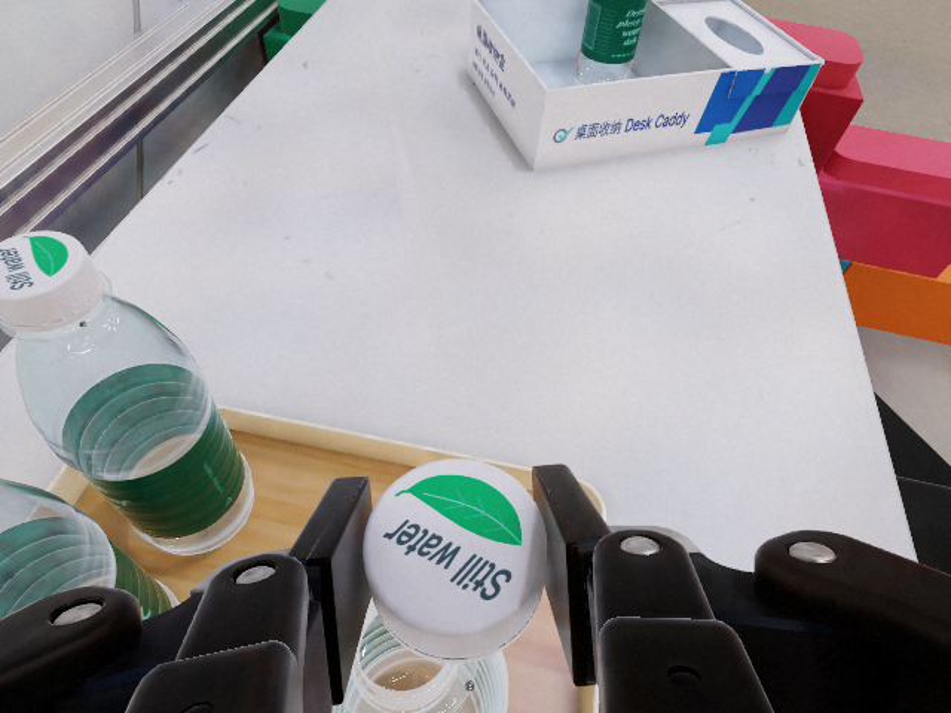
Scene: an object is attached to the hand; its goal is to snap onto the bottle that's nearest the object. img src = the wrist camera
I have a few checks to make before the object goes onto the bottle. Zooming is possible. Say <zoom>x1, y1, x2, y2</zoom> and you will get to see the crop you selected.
<zoom>300, 373, 640, 713</zoom>
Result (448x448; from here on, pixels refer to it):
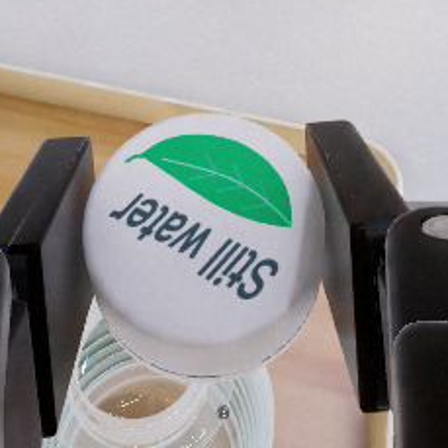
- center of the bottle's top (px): (136, 343)
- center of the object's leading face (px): (207, 259)
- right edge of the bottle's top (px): (213, 345)
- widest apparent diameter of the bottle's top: 169 px
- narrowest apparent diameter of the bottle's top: 154 px
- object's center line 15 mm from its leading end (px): (203, 216)
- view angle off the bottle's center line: 13.1 degrees
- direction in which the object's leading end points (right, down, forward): [0.01, 0.65, 0.76]
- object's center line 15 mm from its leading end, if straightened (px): (212, 221)
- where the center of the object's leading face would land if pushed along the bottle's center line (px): (200, 308)
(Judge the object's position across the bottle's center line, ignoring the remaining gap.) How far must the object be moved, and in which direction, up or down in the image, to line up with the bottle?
5.8 mm down
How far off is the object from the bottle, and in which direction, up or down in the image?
5.8 mm up
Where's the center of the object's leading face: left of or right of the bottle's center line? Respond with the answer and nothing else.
right
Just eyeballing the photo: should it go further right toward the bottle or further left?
It should go further left.
